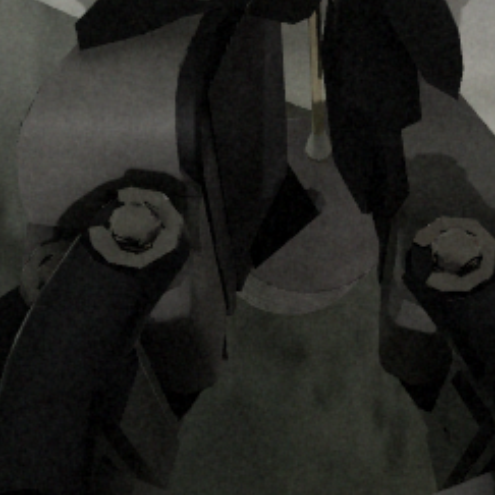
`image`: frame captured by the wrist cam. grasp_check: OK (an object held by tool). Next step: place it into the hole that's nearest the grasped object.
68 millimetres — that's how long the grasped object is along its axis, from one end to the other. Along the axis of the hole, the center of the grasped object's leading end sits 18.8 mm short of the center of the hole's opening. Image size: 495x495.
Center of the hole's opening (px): [308, 202]
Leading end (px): [319, 159]
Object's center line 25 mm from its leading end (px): [317, 101]
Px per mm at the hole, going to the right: 4.8
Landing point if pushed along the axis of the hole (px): [310, 181]
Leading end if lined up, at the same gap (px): [317, 183]
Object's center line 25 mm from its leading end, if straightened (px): [333, 122]
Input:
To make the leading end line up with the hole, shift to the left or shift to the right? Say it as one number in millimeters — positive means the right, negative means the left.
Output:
-0.4
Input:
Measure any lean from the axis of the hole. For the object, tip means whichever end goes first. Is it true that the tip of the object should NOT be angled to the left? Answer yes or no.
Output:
no
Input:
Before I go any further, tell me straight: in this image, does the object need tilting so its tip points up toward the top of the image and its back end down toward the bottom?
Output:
Yes
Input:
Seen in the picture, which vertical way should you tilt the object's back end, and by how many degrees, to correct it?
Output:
Down, 10°
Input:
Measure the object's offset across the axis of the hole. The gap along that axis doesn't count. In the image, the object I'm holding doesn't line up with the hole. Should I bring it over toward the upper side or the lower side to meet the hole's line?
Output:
lower
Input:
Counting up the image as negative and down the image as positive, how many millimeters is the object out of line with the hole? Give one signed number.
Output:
-4.9 mm
